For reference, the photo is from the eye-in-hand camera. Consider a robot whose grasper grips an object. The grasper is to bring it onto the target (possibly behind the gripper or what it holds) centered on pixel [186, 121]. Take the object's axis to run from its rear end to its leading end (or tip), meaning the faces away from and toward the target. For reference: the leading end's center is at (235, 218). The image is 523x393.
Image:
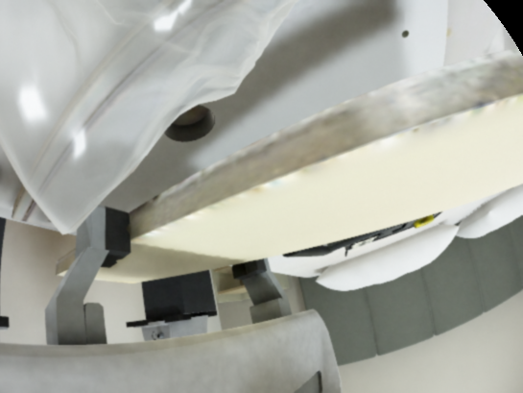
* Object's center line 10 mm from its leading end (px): (237, 241)
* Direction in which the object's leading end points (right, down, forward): [-0.06, -0.95, 0.30]
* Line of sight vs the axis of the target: 43.3 degrees
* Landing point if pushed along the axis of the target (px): (211, 116)
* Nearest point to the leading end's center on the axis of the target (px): (203, 225)
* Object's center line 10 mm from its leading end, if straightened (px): (240, 240)

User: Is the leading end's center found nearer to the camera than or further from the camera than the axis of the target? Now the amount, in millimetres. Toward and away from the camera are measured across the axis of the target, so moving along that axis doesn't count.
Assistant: 0.2 mm nearer

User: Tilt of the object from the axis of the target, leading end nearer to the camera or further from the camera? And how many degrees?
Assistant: 2.2 degrees nearer

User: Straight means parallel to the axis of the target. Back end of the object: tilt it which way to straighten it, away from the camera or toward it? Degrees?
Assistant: Toward the camera, 2.2°

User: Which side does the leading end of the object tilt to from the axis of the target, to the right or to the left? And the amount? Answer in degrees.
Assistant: 6.7 degrees right
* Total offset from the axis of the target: 14.1 mm
